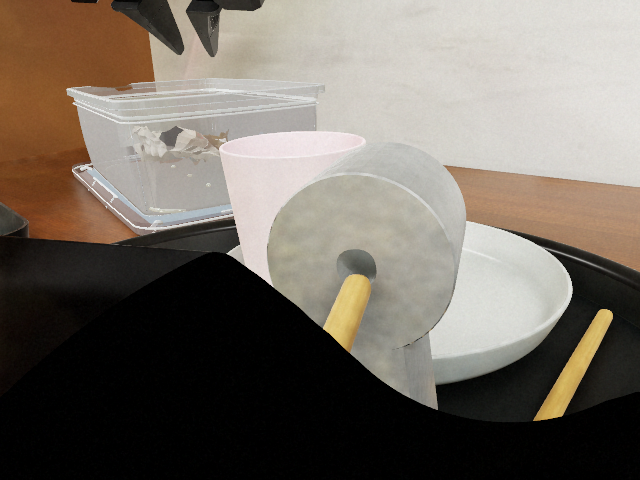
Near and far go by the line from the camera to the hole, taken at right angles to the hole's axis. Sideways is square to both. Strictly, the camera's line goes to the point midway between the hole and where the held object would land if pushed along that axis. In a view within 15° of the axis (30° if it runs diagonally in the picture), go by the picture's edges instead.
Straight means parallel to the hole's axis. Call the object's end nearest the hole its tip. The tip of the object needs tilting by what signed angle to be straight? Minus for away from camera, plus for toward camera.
-9°
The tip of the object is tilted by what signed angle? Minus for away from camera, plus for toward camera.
+9°
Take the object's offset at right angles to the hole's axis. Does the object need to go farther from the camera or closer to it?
Closer to the camera, by 3.1 mm.
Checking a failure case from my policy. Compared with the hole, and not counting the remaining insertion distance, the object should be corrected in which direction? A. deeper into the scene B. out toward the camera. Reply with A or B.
B
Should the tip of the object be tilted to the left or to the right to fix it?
The tip should be tilted to the right.
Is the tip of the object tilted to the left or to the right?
The tip is tilted to the left.
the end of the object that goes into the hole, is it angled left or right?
left
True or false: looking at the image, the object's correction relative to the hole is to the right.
False
